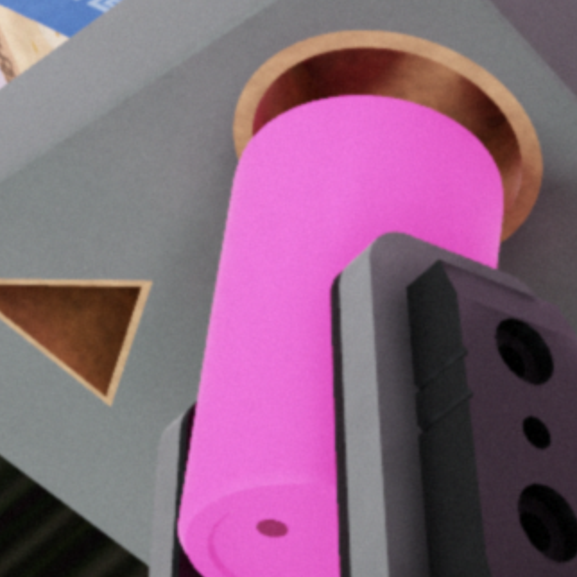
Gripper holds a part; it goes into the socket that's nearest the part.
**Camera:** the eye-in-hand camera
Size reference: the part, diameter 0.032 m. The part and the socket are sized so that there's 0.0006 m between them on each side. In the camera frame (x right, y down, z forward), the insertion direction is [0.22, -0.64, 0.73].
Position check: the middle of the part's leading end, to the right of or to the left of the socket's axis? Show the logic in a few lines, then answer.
Leading end at (368, 194), socket at (384, 157)
Gap along the axis ≈ 5.2 mm
Pushed straight in, it lands at (377, 165)
Its miss has a component of 5.1 px left
Scale that way ≈ 8.28 px/mm
Offset = 5.1 / 8.28 = 0.6 mm
=> left
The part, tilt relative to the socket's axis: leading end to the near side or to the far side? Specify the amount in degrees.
near side, 1°
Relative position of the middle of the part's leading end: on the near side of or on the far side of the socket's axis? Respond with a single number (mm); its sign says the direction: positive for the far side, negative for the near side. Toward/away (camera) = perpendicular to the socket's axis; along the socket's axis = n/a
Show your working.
Leading end at (368, 194), socket at (384, 157)
Gap along the axis ≈ 5.2 mm
Pushed straight in, it lands at (377, 165)
Its miss has a component of 9.5 px to the far side
Scale that way ≈ 6.01 px/mm
Offset = 9.5 / 6.01 = 1.6 mm
=> 1.6
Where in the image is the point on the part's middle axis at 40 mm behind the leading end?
(335, 491)
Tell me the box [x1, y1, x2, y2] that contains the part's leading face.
[236, 94, 503, 281]
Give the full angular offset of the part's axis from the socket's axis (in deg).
8°
